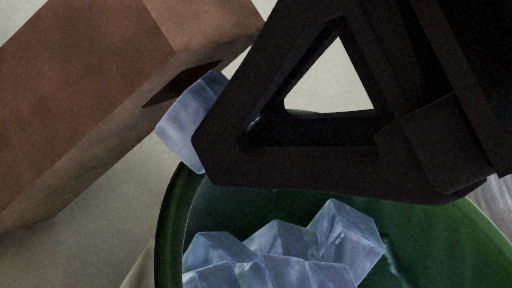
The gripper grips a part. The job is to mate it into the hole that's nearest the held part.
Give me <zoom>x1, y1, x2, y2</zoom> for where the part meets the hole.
<zoom>60, 20, 240, 200</zoom>
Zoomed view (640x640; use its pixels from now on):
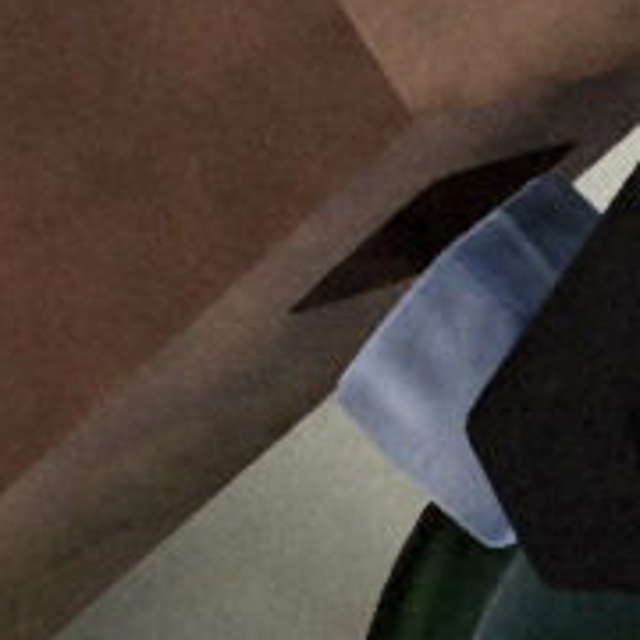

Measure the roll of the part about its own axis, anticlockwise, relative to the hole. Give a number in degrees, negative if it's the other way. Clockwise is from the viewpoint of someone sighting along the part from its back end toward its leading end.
1

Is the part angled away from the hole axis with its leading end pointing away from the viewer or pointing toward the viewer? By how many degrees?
Toward, 8°

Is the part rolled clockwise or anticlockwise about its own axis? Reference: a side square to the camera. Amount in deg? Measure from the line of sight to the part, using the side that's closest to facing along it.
Anticlockwise, 35°

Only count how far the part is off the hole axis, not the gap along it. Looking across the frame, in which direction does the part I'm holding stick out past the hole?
To the left.

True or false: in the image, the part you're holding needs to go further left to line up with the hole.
False

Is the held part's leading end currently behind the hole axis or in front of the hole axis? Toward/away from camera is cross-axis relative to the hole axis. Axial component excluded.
In front
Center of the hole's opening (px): (433,227)
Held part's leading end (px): (434,274)
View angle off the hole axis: 77°
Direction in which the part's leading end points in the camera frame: [-0.71, -0.70, 0.03]
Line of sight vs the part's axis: 86°
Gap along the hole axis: 3.6 mm
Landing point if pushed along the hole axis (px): (408,234)
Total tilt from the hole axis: 15°
